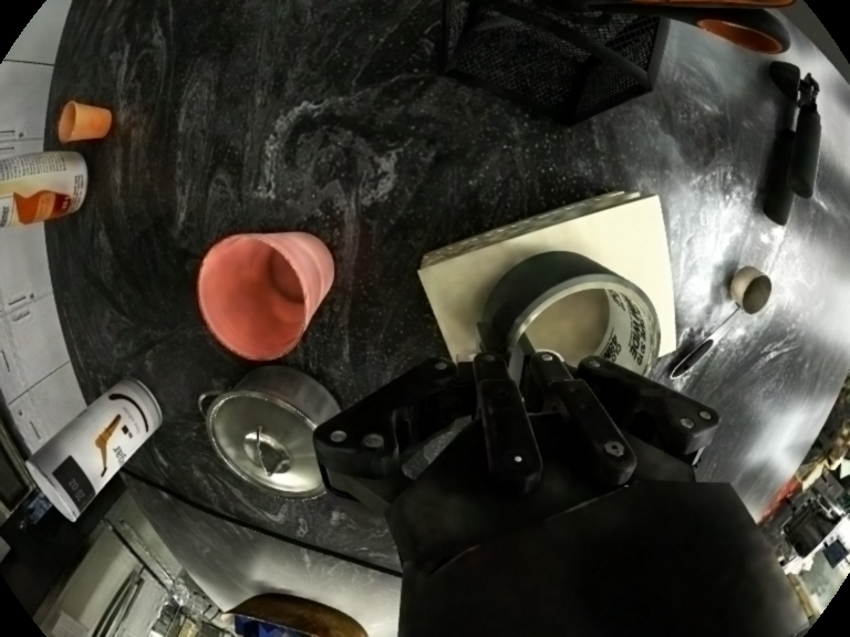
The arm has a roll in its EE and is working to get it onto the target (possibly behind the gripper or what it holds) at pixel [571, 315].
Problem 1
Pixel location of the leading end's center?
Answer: (553, 322)

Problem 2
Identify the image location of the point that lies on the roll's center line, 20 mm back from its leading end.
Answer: (564, 337)

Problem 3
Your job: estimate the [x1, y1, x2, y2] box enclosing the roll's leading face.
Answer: [480, 250, 617, 384]

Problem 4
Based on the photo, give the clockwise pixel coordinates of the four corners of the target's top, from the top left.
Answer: (416, 270), (659, 193), (676, 350), (475, 423)

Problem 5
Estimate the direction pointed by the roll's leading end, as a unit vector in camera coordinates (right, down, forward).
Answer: [0.03, -0.38, 0.93]

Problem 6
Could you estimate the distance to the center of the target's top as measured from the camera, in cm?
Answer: 21.2 cm

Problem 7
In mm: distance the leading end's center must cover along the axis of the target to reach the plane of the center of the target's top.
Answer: 3.4 mm

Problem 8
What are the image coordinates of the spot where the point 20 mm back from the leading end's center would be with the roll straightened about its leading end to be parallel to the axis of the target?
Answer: (564, 336)

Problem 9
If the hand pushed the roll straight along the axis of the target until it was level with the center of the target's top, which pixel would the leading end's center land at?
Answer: (551, 320)

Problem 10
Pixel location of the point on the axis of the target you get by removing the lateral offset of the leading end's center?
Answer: (572, 317)

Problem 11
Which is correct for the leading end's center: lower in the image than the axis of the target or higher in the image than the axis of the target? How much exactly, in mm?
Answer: lower, 3.8 mm

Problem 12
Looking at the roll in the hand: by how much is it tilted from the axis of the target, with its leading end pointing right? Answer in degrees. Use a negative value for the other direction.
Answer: -1

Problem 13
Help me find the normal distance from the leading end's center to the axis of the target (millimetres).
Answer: 12.6 mm
